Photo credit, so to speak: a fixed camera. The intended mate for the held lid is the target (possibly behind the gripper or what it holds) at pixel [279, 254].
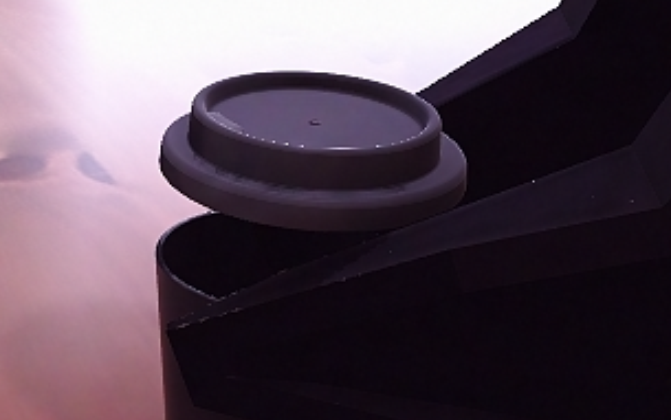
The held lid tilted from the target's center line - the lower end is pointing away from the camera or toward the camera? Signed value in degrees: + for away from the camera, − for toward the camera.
0
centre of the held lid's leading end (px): [310, 170]
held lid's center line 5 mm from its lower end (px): [313, 131]
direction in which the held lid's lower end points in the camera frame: [-0.03, 0.95, 0.32]
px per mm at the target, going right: 8.2
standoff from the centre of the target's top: 12 mm
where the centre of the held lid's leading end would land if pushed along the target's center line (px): [304, 257]
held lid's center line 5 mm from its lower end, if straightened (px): [312, 131]
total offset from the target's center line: 3 mm
